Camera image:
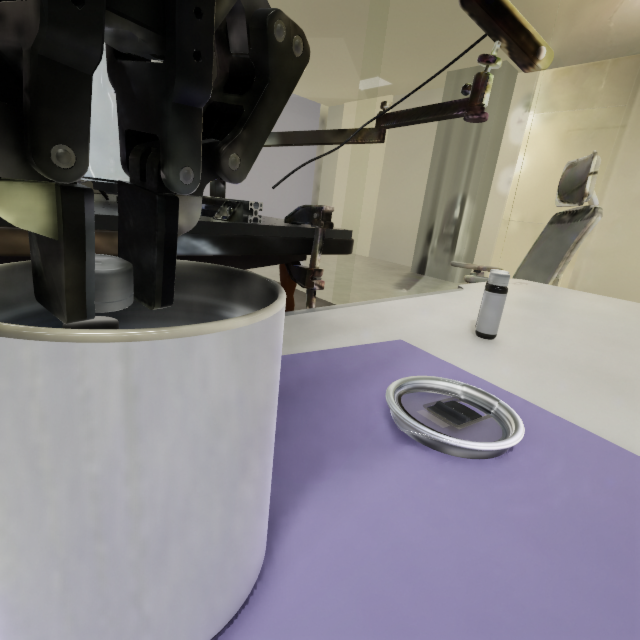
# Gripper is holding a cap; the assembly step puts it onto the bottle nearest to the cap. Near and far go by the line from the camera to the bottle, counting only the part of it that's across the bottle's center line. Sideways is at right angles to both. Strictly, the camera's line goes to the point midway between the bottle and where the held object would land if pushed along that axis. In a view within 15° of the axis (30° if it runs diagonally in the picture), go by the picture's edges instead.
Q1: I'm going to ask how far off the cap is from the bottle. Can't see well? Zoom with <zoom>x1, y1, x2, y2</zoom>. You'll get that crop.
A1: <zoom>10, 230, 150, 370</zoom>
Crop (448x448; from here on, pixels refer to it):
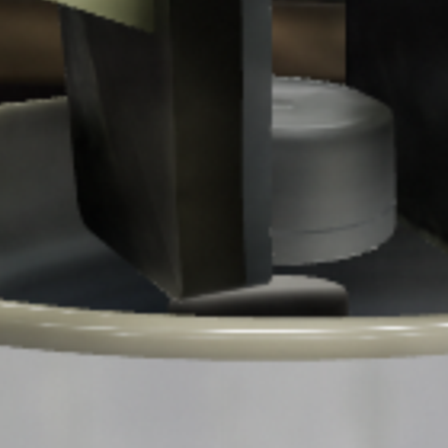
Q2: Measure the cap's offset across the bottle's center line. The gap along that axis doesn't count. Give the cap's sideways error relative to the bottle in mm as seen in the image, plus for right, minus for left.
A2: +2.2 mm
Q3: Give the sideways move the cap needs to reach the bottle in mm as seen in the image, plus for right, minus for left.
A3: -2.2 mm
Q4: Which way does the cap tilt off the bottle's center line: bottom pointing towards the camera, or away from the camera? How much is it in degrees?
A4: 6° away
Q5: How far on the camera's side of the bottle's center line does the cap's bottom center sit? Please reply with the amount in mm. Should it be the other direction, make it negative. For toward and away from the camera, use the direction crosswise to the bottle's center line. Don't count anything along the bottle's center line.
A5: -1.4
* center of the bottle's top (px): (261, 298)
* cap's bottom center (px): (280, 226)
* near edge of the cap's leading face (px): (284, 266)
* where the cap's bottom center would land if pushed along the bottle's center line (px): (285, 292)
